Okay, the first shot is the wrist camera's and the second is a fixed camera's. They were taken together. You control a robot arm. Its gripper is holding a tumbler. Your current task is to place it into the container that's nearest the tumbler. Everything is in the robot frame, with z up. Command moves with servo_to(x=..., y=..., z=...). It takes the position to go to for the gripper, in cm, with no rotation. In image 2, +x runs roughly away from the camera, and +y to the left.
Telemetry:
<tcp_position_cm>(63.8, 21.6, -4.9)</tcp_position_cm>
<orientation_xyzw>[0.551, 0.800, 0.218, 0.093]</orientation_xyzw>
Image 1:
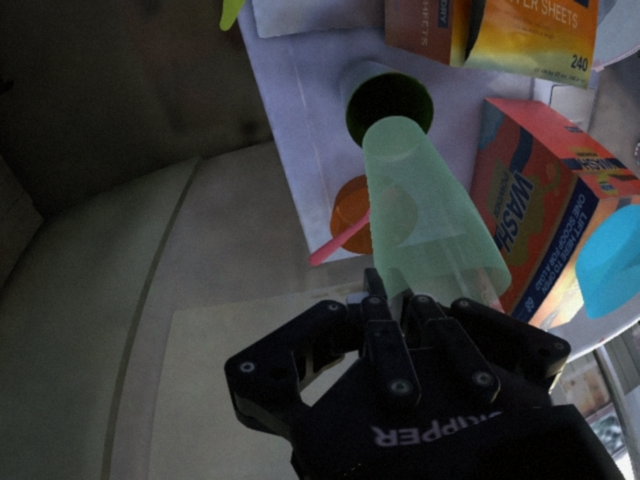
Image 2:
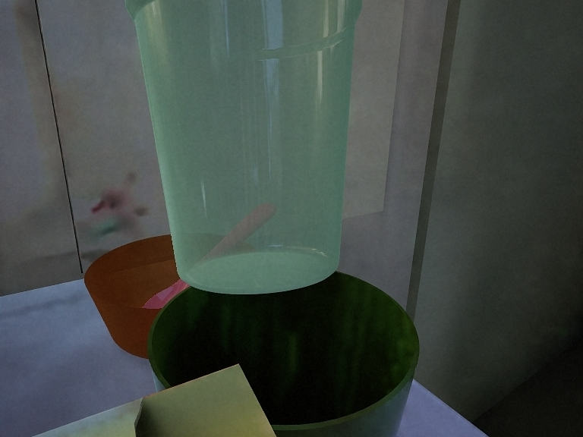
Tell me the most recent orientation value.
[0.551, 0.800, 0.218, 0.093]

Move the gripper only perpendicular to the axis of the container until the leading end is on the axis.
servo_to(x=62.0, y=20.7, z=-4.9)
